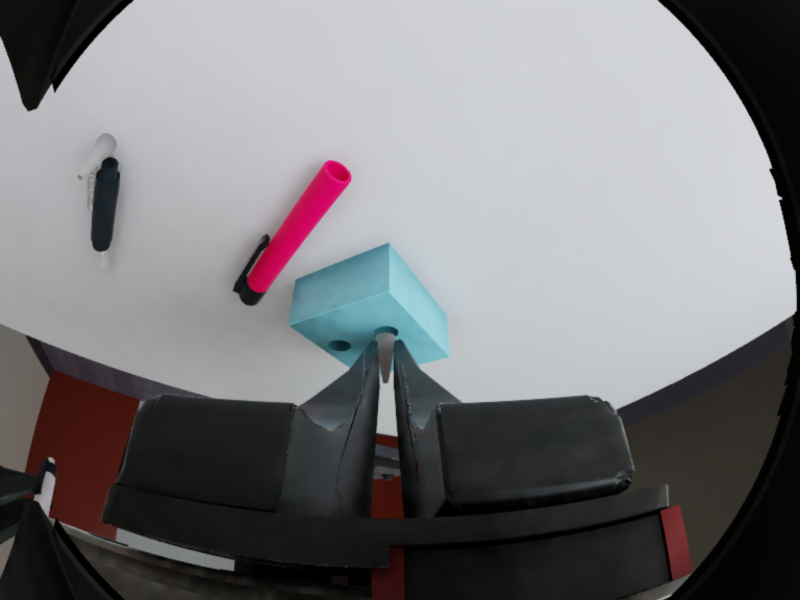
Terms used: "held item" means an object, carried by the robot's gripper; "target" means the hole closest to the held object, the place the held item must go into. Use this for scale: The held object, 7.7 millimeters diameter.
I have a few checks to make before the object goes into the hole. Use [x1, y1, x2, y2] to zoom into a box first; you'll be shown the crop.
[330, 280, 440, 390]
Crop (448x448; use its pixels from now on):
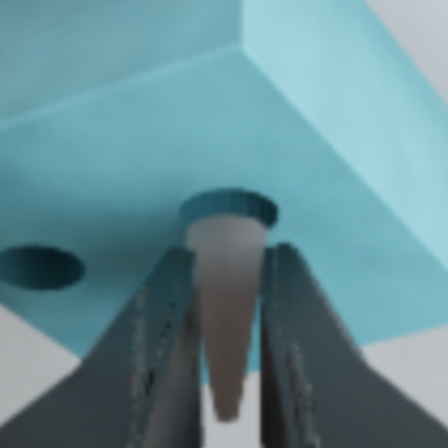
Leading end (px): [227, 231]
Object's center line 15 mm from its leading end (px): [227, 379]
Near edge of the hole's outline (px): [228, 188]
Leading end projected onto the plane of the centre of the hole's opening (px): [226, 215]
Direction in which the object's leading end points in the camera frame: [-0.02, -0.87, 0.49]

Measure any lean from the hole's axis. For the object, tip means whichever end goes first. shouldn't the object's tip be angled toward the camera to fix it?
no

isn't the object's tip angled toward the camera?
yes
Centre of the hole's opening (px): [228, 214]

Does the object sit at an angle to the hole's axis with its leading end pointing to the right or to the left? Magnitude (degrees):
0°

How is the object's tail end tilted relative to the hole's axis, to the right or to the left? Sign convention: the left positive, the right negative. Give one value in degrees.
0
